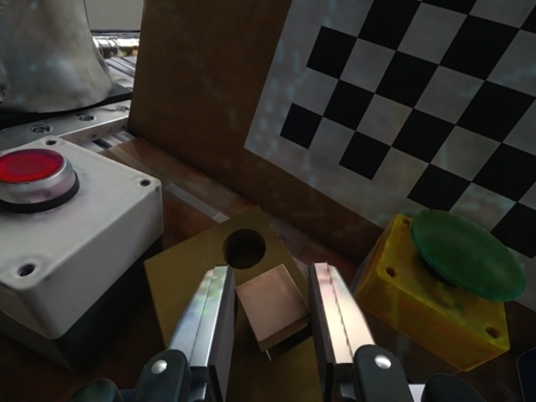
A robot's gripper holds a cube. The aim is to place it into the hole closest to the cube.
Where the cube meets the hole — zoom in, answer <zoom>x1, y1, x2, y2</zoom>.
<zoom>190, 232, 360, 402</zoom>
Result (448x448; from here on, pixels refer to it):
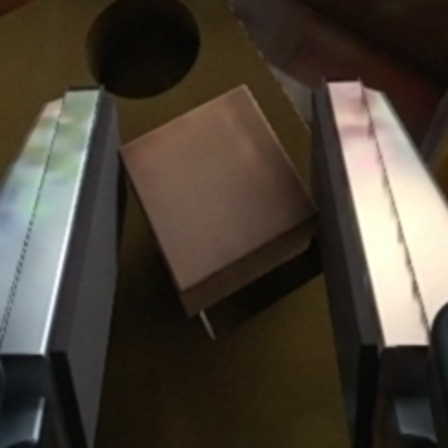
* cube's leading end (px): (218, 218)
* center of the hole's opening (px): (241, 231)
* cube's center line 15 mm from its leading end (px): (215, 190)
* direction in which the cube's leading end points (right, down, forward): [0.04, 0.59, 0.81]
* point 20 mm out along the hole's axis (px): (230, 196)
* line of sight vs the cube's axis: 13.5°
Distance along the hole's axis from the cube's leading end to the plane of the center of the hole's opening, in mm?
Hard to tell when looking along the axis: roughly 0 to 13 mm. A side view would help.
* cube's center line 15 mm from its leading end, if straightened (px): (207, 190)
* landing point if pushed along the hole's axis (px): (221, 226)
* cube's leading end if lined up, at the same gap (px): (239, 224)
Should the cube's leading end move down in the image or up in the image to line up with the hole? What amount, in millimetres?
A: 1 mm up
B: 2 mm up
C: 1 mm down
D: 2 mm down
C
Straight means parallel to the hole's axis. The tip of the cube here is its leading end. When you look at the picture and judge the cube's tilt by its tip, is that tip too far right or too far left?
The tip is too far left.
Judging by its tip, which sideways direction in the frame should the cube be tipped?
Right
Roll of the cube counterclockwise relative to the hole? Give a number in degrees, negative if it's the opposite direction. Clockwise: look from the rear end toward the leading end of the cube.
-0.6
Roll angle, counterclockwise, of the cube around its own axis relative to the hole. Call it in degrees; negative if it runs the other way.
-0.6
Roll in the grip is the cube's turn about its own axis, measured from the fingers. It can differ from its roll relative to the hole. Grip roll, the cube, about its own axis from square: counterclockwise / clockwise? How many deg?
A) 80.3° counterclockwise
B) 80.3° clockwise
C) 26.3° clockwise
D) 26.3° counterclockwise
D
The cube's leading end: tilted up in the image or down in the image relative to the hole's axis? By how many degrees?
down, 0.2°
